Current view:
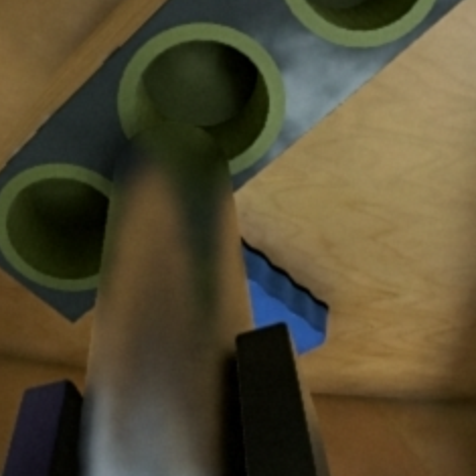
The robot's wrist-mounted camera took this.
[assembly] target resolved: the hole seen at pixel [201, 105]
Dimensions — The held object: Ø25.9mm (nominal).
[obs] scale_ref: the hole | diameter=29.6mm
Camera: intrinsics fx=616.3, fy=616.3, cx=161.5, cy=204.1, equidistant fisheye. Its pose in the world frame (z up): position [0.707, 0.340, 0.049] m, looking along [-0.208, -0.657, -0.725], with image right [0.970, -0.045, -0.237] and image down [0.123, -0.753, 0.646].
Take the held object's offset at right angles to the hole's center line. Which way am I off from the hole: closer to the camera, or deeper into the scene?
Deeper into the scene.
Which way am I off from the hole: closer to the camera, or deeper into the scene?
Deeper into the scene.
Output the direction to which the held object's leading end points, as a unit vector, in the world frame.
[-0.23, -0.13, -0.96]
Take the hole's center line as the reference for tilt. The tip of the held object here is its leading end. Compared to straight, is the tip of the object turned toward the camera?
Yes
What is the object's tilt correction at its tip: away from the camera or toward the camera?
The tip needs 4° away from the camera.
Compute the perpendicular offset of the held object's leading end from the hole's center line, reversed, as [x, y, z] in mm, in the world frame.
[6.2, 14.7, -4.5]
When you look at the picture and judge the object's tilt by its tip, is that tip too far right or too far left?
The tip is too far left.
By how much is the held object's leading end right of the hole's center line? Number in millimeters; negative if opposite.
-6.6
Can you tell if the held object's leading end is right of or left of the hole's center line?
Left
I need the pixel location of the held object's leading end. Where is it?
(171, 170)
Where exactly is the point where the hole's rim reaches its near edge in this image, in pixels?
(202, 39)
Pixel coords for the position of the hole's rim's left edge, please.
(133, 105)
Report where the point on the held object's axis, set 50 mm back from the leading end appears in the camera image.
(173, 328)
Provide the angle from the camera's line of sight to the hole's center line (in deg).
20°
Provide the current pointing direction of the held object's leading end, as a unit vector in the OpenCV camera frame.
[0.01, -0.55, 0.83]
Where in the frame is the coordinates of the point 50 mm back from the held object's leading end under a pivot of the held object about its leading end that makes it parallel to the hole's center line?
(164, 310)
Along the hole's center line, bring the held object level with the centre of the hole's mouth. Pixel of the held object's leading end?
(172, 167)
